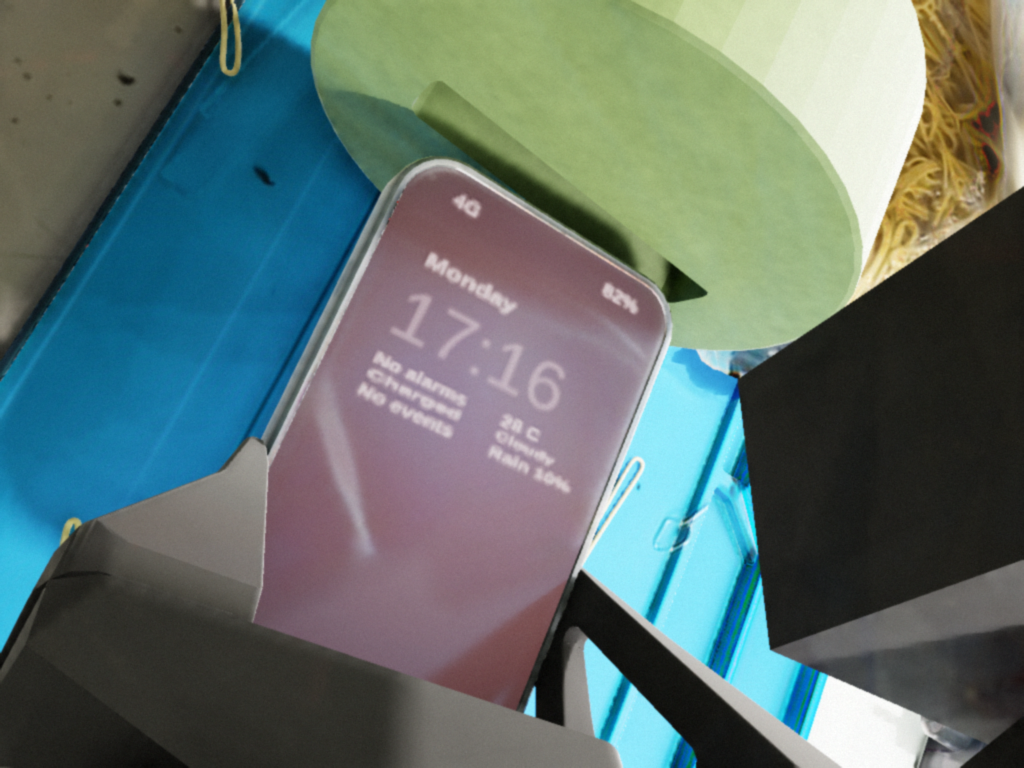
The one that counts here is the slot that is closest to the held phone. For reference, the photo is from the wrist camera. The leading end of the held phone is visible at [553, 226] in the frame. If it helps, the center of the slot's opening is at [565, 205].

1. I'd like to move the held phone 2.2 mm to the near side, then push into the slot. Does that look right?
Not yet. Swing the held phone's tail end 3° left and 4° to the near side, pivoting on its leading end. Then make that move, and push it straight in.
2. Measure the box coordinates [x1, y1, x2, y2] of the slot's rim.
[406, 76, 711, 304]
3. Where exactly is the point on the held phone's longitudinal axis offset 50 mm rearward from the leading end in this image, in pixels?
[466, 424]
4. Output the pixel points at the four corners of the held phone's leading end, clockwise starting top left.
[430, 162], [448, 147], [669, 286], [640, 292]
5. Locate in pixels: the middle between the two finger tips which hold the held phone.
[413, 528]
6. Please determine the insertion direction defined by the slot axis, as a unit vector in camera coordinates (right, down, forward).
[0.43, -0.87, 0.26]
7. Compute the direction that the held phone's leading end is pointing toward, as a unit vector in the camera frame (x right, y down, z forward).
[0.39, -0.90, 0.18]
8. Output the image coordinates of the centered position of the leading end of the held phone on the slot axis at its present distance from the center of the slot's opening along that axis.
[556, 223]
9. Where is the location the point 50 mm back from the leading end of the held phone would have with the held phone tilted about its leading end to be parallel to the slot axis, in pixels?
[456, 416]
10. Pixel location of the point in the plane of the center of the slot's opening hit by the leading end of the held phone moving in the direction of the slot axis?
[562, 209]
